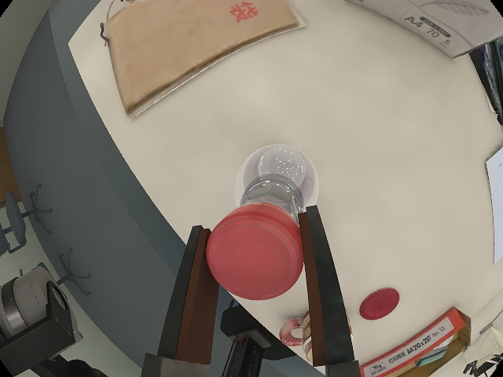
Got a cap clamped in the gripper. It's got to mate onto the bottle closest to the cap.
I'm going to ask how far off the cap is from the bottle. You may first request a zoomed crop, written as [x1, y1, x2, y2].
[200, 140, 330, 270]
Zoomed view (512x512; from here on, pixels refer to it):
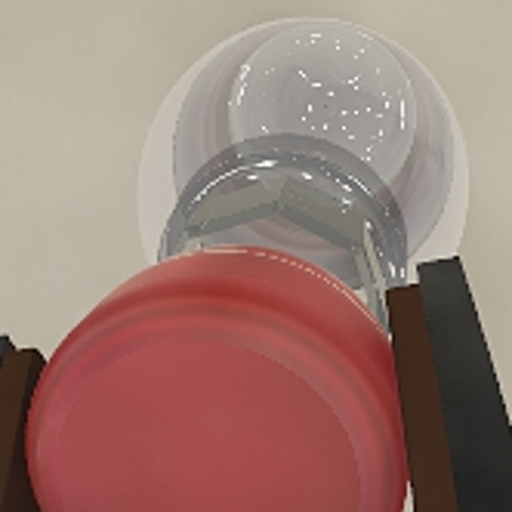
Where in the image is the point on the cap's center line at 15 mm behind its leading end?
(210, 470)
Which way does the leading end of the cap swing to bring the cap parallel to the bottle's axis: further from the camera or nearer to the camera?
nearer
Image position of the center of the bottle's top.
(267, 321)
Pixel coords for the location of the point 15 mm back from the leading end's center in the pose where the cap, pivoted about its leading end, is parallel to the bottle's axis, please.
(213, 485)
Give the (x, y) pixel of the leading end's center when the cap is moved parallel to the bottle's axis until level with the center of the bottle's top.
(254, 353)
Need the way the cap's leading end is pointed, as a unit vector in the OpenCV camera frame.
[0.19, -0.12, 0.97]
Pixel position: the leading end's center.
(239, 403)
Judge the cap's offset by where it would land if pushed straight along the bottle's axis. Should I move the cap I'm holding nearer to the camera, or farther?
I should move it nearer.
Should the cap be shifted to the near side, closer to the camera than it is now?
Yes
